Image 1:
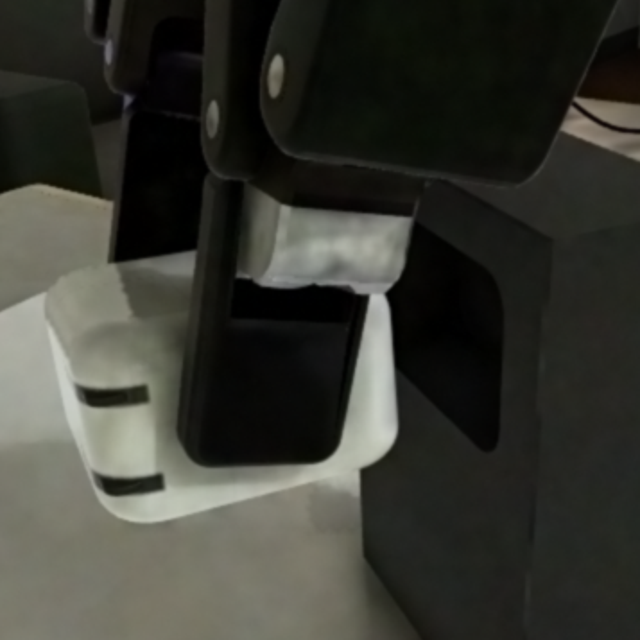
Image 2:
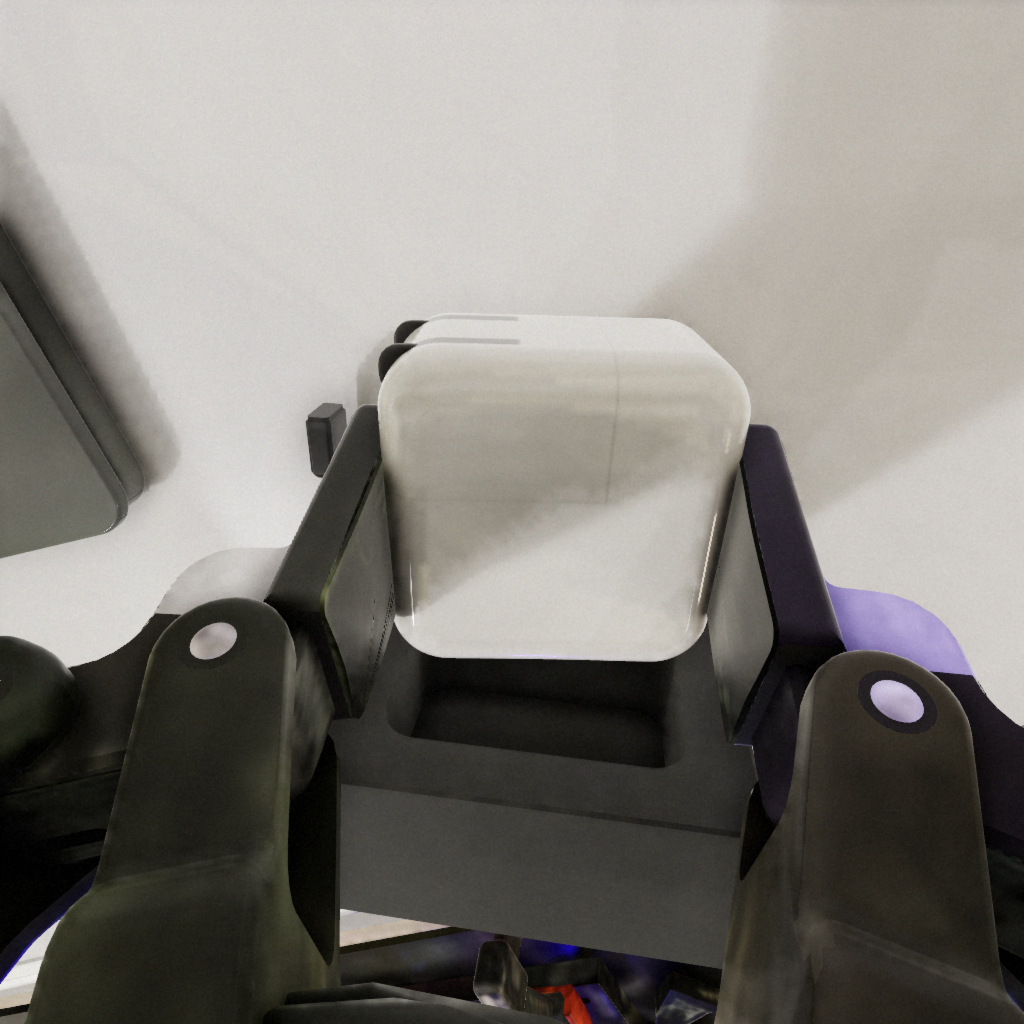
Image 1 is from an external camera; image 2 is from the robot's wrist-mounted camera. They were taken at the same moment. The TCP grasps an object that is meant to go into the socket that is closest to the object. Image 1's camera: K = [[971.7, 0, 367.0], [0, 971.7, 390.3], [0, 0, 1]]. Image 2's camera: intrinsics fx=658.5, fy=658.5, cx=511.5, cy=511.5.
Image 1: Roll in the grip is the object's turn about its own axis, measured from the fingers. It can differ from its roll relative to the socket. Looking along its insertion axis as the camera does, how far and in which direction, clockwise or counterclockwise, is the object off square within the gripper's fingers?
It's 6° counterclockwise off square in the fingers.

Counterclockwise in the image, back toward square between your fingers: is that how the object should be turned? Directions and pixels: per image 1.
No

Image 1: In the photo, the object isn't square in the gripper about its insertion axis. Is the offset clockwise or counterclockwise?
Counterclockwise

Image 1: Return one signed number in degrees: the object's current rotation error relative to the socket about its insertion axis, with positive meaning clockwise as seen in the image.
-8
